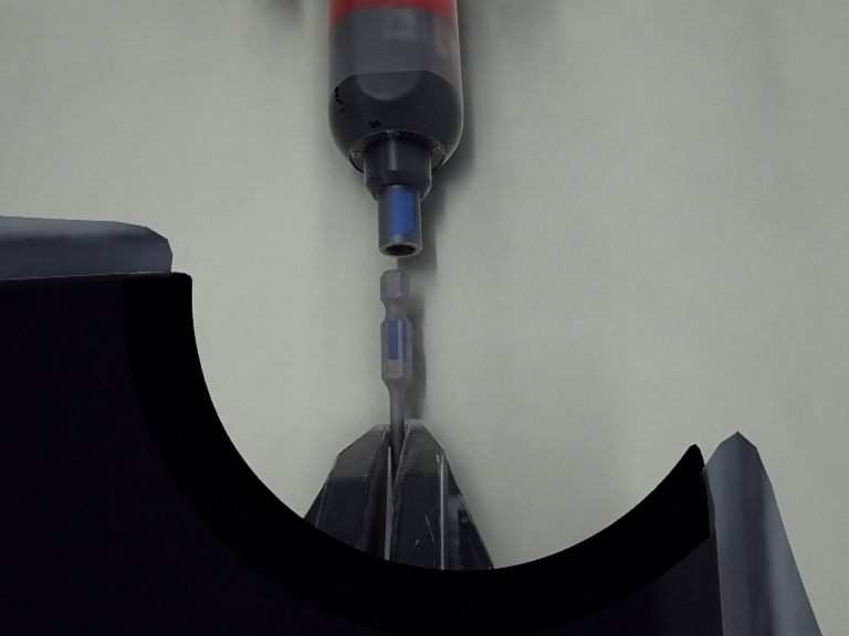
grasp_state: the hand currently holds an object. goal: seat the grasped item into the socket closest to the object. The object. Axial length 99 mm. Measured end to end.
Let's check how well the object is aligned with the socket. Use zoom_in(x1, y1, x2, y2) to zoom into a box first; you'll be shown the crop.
zoom_in(260, 190, 480, 410)
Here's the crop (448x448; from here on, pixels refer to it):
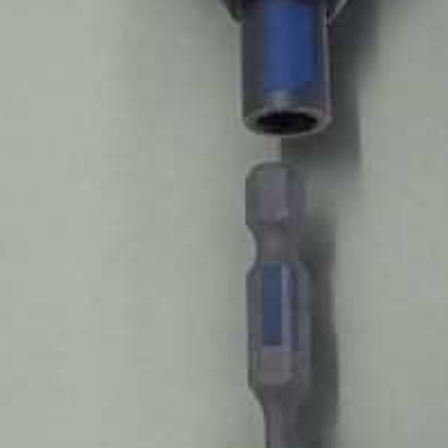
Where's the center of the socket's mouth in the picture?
(286, 123)
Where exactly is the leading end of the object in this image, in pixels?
(274, 168)
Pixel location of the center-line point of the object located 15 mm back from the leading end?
(277, 293)
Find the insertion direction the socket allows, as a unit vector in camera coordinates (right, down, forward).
[-0.04, -0.97, 0.22]
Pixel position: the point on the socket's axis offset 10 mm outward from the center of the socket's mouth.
(289, 205)
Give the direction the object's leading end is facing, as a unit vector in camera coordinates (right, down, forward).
[-0.03, -0.98, 0.21]
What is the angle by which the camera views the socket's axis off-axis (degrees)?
70
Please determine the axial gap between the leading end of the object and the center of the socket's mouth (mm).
4.9
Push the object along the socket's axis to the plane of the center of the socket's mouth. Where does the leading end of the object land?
(273, 129)
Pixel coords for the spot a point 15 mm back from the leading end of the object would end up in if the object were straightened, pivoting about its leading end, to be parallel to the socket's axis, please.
(278, 293)
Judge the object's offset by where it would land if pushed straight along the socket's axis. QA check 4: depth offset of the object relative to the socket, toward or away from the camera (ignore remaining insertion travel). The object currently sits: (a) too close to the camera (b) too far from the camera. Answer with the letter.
b
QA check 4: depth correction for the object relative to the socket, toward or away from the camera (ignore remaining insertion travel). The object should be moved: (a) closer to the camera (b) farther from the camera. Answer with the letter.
a
